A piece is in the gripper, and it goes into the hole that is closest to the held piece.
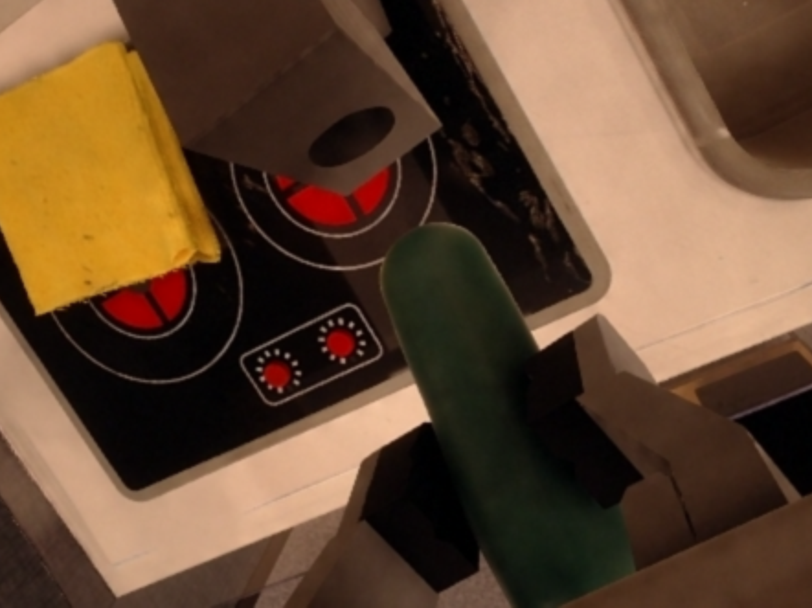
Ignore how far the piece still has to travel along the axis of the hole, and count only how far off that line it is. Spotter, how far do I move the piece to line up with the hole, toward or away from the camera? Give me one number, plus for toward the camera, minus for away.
-14.9 mm

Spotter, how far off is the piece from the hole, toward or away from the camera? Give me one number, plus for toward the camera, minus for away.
+14.9 mm

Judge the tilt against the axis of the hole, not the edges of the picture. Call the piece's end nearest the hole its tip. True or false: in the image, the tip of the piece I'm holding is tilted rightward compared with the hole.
True

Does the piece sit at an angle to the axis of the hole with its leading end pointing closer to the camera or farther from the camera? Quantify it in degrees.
farther, 13 deg

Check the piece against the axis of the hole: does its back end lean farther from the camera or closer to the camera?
closer

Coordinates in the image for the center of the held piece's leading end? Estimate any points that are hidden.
[416, 233]

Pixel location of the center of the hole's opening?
[353, 137]

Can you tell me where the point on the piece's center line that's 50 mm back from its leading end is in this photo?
[530, 478]

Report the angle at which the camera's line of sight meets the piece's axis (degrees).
64 deg

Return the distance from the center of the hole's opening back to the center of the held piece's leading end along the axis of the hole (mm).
34.8 mm

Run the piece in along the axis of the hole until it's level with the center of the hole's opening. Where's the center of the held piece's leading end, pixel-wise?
[341, 112]
